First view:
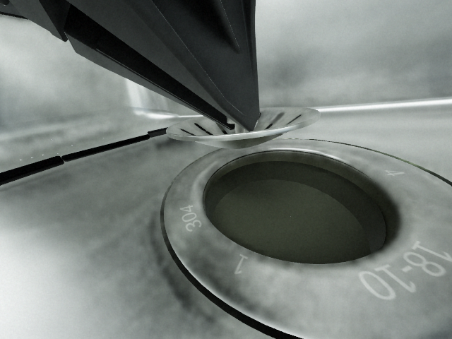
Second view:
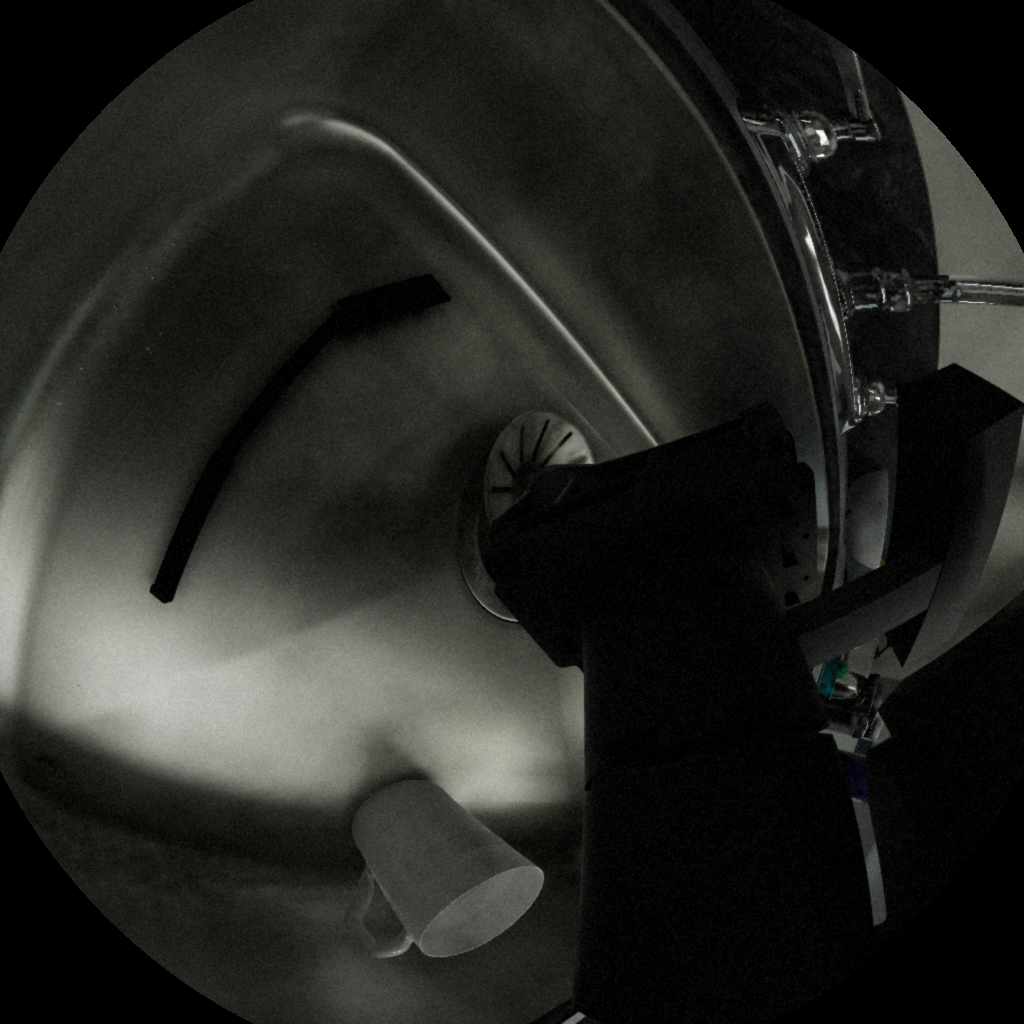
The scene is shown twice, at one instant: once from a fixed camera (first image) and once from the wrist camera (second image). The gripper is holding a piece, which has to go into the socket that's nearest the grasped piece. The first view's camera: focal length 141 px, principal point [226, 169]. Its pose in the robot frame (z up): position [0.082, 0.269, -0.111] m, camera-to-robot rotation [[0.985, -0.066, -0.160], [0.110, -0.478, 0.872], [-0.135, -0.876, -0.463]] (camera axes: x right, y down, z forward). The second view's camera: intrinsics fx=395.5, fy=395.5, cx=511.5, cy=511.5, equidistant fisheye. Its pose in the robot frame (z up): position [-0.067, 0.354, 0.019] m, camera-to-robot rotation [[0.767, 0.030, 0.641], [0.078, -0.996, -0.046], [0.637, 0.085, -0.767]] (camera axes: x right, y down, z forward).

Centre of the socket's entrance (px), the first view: [279, 171]
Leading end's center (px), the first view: [240, 143]
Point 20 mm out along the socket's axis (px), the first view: [281, 132]
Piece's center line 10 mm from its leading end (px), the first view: [238, 127]
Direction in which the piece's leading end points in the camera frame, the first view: [0.12, 0.88, 0.46]
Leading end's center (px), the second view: [530, 487]
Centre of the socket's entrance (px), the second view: [541, 528]
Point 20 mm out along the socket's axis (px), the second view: [565, 532]
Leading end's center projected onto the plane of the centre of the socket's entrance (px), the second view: [519, 487]
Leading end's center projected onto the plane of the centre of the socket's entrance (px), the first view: [241, 156]
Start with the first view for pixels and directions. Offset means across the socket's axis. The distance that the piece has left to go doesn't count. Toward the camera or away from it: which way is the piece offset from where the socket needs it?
Away
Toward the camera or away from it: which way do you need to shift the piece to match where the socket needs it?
Toward
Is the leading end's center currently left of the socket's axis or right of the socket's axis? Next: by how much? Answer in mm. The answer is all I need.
Left, 21.4 mm
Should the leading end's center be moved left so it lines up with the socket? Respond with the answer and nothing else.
No
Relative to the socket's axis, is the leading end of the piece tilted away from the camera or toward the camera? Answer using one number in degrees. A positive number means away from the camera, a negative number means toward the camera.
0
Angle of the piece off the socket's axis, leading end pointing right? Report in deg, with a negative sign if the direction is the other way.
-1
